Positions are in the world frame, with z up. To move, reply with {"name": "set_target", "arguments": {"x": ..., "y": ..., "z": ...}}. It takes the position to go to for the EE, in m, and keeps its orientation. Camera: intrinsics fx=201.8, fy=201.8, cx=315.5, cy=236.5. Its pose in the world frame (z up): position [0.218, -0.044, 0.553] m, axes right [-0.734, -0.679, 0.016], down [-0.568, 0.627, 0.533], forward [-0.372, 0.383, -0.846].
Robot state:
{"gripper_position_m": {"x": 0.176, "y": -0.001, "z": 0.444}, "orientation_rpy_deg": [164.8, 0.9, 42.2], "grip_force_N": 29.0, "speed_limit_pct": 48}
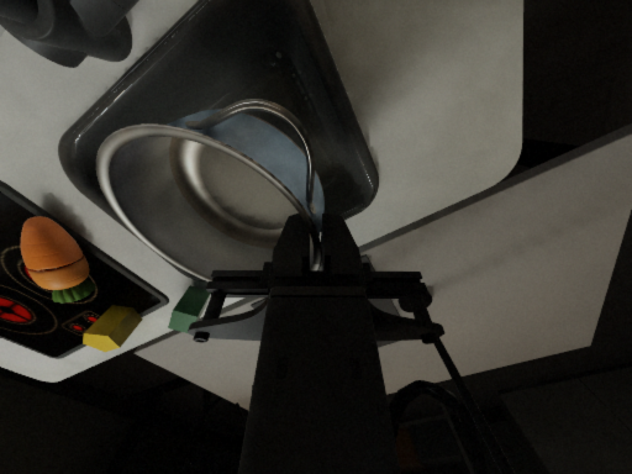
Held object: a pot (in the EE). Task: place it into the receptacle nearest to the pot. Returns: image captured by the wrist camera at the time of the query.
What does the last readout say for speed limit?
48%
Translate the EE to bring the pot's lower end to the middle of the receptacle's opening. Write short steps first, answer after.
Now at {"x": 0.176, "y": -0.001, "z": 0.444}
Move by {"x": 0.023, "y": 0.025, "z": -0.029}
x: 0.176 + 0.023 = 0.199
y: -0.001 + 0.025 = 0.024
z: 0.444 - 0.029 = 0.415
Final answer: {"name": "set_target", "arguments": {"x": 0.199, "y": 0.024, "z": 0.415}}
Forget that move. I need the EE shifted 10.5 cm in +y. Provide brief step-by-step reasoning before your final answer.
Now at {"x": 0.176, "y": -0.001, "z": 0.444}
Move by {"x": 0.000, "y": 0.105, "z": 0.000}
x: 0.176 + 0.000 = 0.176
y: -0.001 + 0.105 = 0.104
z: 0.444 + 0.000 = 0.444
Final answer: {"name": "set_target", "arguments": {"x": 0.176, "y": 0.104, "z": 0.444}}
